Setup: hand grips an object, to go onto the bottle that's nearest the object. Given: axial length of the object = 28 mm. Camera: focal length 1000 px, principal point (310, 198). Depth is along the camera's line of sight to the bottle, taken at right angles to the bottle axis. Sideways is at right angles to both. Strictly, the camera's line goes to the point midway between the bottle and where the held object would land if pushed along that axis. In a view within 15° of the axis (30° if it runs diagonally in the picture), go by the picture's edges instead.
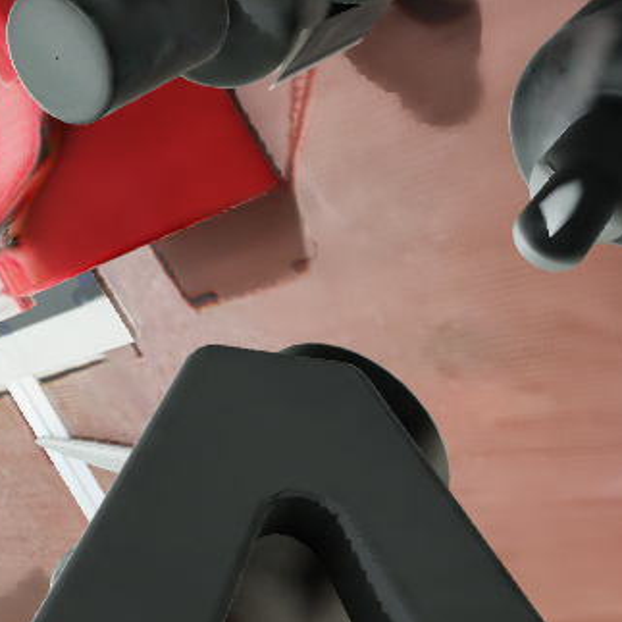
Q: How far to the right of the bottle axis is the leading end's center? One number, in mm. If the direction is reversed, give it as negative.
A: -3.5
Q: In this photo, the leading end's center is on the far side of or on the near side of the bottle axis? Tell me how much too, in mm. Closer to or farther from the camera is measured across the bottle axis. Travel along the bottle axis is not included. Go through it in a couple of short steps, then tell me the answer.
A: Leading end at (350, 436), bottle at (549, 238)
Gap along the axis ≈ 38.8 mm
Pushed straight on, it lands at (508, 243)
Its miss has a component of 28.5 px to the far side
Scale that way ≈ 6.86 px/mm
Offset = 28.5 / 6.86 = 4.2 mm
Answer: 4.2 mm to the far side
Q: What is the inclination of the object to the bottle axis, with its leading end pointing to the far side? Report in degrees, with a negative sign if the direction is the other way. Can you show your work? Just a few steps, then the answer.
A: Leading end at (350, 436)
10 mm back along its center line: (291, 506)
If it were straight, that would be at (292, 507)
The difference has a component of 0.2 px to the near side
At about 6.93 px/mm, that's 0.2 / 6.93 = 0.0 mm
Its rear end leans asin(0.0 / 10) = 0° that way
Answer: 0
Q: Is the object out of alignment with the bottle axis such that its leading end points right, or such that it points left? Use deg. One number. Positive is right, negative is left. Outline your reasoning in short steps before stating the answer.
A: Leading end at (350, 436)
10 mm back along its center line: (291, 506)
If it were straight, that would be at (292, 507)
The difference has a component of 1.1 px left
At about 11.96 px/mm, that's 1.1 / 11.96 = 0.1 mm
Its rear end leans asin(0.1 / 10) = 1° that way, so its leading end points right
Answer: +1
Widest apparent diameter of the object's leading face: 229 px
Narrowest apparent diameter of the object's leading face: 146 px
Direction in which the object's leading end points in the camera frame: [0.53, -0.42, 0.74]
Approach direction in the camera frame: [0.52, -0.43, 0.74]
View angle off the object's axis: 50°
